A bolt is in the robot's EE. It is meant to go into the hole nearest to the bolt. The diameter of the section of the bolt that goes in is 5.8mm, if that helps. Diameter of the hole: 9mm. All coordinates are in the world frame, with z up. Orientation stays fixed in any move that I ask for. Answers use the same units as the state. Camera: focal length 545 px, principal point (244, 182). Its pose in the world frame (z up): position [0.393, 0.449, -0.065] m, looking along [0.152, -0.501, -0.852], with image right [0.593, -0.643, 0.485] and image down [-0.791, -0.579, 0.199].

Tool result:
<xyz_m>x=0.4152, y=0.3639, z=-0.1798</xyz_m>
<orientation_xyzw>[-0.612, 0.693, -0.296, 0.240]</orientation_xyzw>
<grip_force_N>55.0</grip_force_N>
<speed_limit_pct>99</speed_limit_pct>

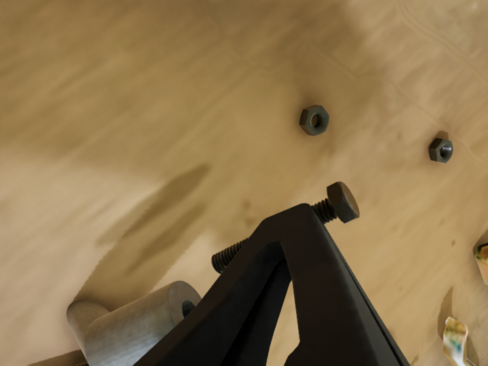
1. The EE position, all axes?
x=0.4152, y=0.3639, z=-0.1798
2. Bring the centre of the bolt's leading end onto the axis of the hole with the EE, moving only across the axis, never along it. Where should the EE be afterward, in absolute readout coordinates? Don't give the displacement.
x=0.4106, y=0.3571, z=-0.1749
